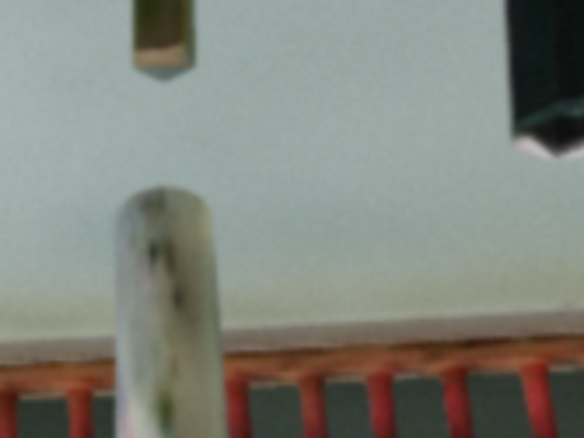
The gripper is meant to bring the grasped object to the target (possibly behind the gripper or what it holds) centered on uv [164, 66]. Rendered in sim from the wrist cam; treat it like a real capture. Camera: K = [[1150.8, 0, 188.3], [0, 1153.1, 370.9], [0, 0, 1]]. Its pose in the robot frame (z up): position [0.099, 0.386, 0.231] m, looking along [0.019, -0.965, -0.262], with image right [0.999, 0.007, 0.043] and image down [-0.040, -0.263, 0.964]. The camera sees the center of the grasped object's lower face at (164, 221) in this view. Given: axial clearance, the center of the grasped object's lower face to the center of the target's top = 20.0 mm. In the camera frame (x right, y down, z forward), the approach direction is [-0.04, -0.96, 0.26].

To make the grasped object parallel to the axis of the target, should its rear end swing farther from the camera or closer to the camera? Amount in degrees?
Farther, 19.7 deg

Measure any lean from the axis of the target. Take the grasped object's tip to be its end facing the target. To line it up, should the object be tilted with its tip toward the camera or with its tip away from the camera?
Tilt it 19.7° with its tip toward the camera.
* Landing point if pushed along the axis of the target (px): (158, 79)

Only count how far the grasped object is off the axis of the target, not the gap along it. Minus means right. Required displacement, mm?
-1 mm

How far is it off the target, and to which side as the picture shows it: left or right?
1 mm to the left

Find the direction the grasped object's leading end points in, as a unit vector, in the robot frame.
[0.00, -0.34, -0.94]

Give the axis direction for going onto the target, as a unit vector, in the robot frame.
[0.00, 0.00, -1.00]
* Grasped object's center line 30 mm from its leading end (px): (171, 422)
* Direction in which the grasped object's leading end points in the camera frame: [-0.04, -0.82, 0.57]

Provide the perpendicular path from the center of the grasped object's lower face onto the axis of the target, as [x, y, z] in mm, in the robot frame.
[0.9, 3.1, 0.0]
